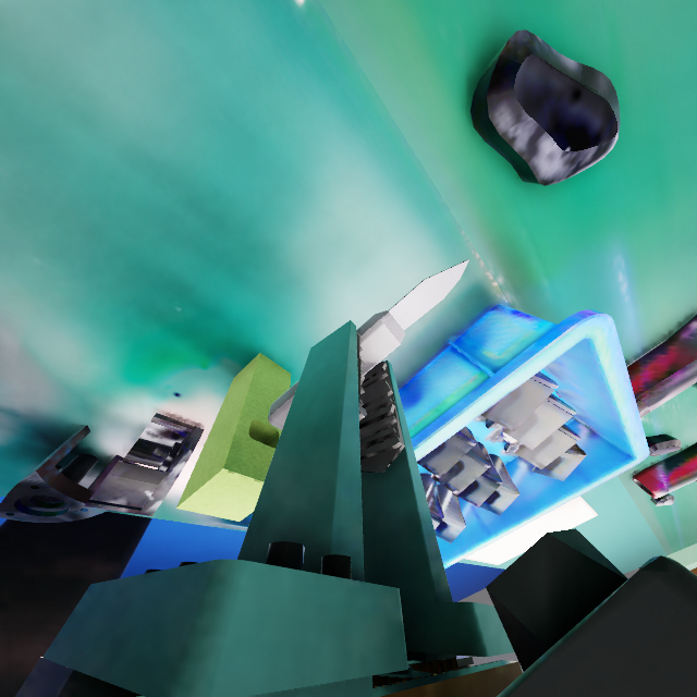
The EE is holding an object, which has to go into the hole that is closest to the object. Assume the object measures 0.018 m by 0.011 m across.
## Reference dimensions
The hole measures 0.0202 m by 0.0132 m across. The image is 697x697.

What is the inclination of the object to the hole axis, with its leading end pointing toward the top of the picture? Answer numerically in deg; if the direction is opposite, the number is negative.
-1
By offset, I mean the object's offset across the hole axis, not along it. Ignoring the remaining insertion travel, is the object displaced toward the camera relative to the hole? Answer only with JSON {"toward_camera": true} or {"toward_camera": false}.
{"toward_camera": true}
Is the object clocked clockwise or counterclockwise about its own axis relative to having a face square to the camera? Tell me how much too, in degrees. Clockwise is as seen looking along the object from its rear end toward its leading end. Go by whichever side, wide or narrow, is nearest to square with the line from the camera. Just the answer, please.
counterclockwise, 33°
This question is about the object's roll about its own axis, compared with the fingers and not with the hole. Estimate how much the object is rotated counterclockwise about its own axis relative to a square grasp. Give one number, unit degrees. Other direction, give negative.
2
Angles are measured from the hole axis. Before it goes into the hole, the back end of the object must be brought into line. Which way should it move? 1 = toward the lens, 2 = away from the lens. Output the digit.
1
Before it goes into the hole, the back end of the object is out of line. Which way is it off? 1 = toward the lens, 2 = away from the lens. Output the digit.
2
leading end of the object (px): (279, 422)
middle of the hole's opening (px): (265, 433)
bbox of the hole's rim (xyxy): [247, 417, 279, 450]
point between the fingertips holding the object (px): (352, 357)
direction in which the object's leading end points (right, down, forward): [-0.75, 0.65, 0.14]
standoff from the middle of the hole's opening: 21.5 mm
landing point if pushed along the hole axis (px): (251, 445)
